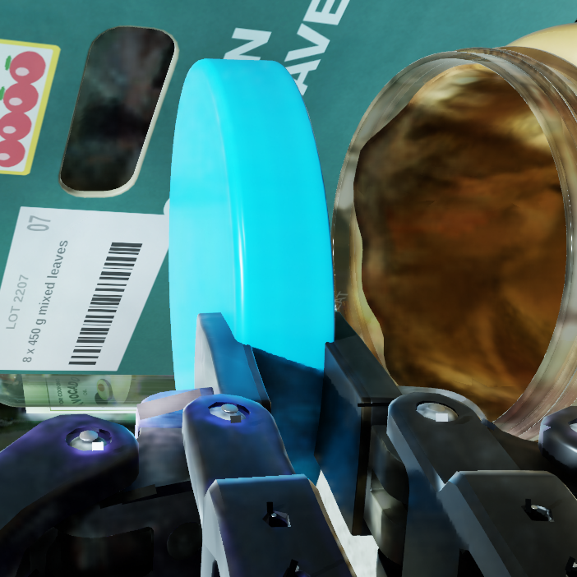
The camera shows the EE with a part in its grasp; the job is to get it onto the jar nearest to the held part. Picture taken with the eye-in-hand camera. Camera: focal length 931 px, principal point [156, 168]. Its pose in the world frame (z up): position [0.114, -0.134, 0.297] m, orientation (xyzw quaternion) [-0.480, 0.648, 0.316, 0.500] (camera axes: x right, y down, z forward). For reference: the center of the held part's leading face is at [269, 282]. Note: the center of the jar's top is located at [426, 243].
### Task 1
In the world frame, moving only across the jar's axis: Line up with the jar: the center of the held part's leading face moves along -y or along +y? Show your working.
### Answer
Move down in the image ≈ -9.8 mm, along [-0.96, 0.27, 0.00]
Move farther from the camera ≈ -7.2 mm, along [0.27, 0.96, 0.00]
y: -9.8 × 0.27 + -7.2 × 0.96 = -9.6 mm
Final answer: -y
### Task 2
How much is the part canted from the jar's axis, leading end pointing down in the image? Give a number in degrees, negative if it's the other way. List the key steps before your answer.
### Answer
Leading end at [269, 282]
10 mm back along its center line: [223, 283]
If it were straight, that would be at [225, 281]
The difference has a component of 3.0 px down in the image
At about 4.8 px/mm, that's 3.0 / 4.8 = 0.6 mm
Its back end leans asin(0.6 / 10) = 3° that way, so its leading end points up in the image
Final answer: -3
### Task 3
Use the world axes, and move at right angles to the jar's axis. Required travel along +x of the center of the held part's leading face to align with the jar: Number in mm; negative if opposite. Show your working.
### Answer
Move down in the image ≈ -9.8 mm, along [-0.96, 0.27, 0.00]
Move farther from the camera ≈ -7.2 mm, along [0.27, 0.96, 0.00]
x: -9.8 × -0.96 + -7.2 × 0.27 = 7.5 mm
Final answer: 7.5
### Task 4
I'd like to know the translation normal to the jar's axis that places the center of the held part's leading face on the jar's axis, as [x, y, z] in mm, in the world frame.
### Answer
[7.5, -9.5, 0.0]
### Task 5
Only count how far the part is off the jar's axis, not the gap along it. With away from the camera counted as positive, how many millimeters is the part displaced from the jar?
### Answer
7.2 mm
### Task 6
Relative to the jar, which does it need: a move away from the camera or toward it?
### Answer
toward
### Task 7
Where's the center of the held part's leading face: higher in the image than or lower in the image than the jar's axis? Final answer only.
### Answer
lower
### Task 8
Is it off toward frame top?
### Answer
No
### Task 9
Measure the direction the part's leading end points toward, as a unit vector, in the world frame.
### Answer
[0.01, -0.21, -0.98]
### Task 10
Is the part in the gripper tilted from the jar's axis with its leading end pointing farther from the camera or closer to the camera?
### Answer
closer
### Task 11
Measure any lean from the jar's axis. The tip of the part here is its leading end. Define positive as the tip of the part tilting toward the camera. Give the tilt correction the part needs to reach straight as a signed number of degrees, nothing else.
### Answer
-12
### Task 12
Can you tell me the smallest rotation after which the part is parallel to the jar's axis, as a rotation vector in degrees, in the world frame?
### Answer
[12, 0, 0]
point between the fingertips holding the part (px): [268, 363]
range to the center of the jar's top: 21.1 cm
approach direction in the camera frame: [0.95, 0.07, 0.30]
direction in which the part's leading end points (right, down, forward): [0.99, -0.01, 0.10]
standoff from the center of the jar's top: 33.5 mm
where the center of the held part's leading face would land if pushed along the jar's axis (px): [406, 287]
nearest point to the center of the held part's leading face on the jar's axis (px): [285, 236]
